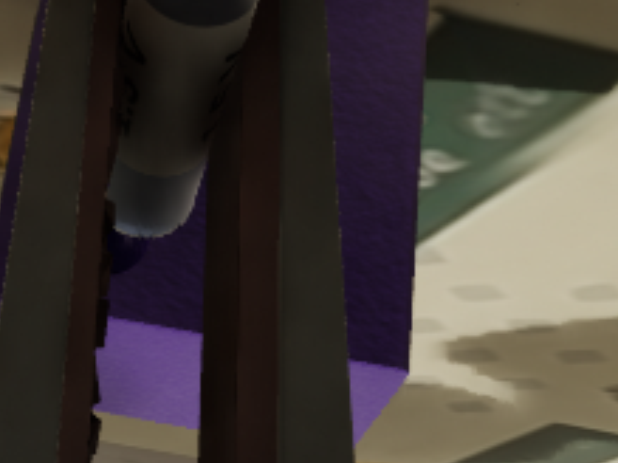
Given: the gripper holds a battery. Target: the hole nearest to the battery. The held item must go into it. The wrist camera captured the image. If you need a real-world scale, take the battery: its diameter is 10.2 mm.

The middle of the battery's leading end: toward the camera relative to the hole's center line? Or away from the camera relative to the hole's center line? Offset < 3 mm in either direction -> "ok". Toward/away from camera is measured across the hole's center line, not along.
Toward
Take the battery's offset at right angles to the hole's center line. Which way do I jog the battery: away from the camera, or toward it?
away
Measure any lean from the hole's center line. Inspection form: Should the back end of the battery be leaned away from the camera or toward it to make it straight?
The back end should be leaned 5° toward the camera.
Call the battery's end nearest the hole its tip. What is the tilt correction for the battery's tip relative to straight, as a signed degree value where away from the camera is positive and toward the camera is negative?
+5°
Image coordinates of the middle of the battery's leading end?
(140, 196)
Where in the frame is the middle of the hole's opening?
(104, 230)
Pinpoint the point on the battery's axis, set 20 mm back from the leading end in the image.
(166, 94)
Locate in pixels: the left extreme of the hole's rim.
(57, 221)
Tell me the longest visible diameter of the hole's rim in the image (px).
94
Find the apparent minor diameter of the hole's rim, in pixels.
88
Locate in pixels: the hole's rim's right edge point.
(150, 238)
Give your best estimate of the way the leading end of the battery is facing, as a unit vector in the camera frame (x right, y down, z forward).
[-0.05, 0.59, 0.81]
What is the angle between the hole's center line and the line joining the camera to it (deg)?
21
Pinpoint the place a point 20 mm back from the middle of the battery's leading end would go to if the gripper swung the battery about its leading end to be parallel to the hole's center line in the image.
(157, 109)
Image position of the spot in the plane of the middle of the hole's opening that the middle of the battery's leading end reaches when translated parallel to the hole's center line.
(121, 297)
